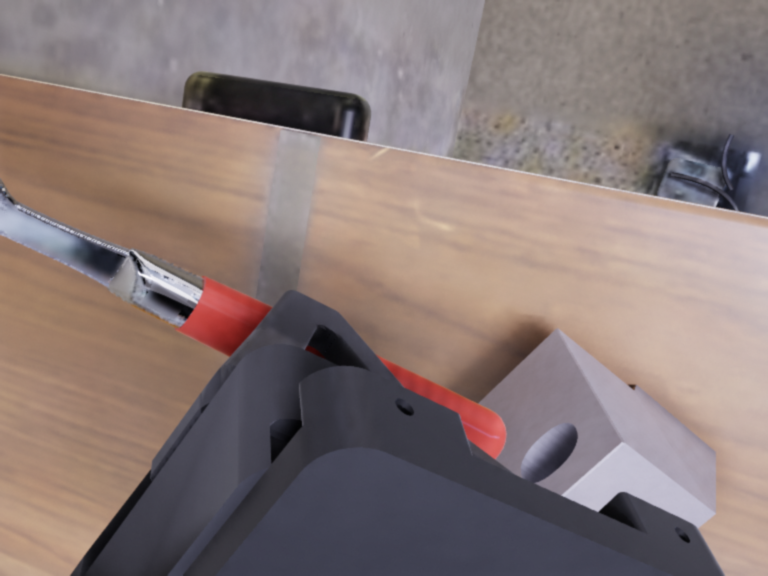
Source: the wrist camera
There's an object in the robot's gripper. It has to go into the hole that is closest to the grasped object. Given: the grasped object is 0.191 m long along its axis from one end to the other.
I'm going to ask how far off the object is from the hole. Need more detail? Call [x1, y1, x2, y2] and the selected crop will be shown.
[420, 356, 640, 576]
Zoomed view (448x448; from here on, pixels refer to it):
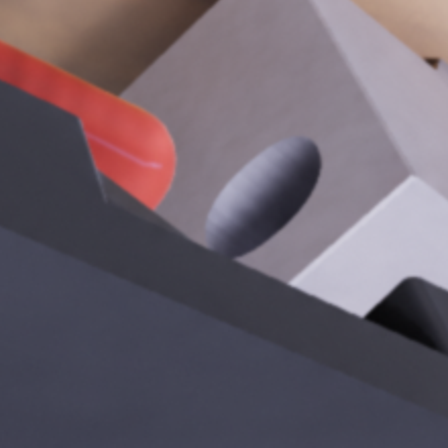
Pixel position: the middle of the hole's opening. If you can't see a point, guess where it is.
(261, 197)
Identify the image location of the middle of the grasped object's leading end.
(150, 190)
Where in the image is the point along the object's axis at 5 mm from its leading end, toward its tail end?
(120, 176)
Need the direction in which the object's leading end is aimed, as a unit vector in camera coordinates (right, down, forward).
[0.79, 0.44, 0.42]
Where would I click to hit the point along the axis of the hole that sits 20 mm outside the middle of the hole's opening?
(155, 119)
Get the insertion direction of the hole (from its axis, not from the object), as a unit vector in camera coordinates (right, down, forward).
[0.74, 0.56, 0.36]
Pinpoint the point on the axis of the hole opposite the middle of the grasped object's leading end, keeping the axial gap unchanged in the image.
(169, 129)
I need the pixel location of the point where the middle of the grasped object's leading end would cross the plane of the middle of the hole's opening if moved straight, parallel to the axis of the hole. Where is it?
(245, 257)
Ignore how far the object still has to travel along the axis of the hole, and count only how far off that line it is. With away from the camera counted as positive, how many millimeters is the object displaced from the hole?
-4.3 mm
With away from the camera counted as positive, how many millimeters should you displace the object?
4.3 mm
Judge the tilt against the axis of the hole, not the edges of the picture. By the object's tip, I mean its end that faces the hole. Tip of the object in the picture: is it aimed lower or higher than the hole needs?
higher
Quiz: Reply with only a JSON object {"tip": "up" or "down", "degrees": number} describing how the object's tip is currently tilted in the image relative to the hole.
{"tip": "up", "degrees": 8}
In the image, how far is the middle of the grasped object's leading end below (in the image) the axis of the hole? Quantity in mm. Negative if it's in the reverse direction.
+7.6
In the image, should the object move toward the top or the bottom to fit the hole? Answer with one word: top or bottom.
top
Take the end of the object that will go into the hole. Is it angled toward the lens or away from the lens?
Away from the lens
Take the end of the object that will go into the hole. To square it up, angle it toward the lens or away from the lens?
Toward the lens
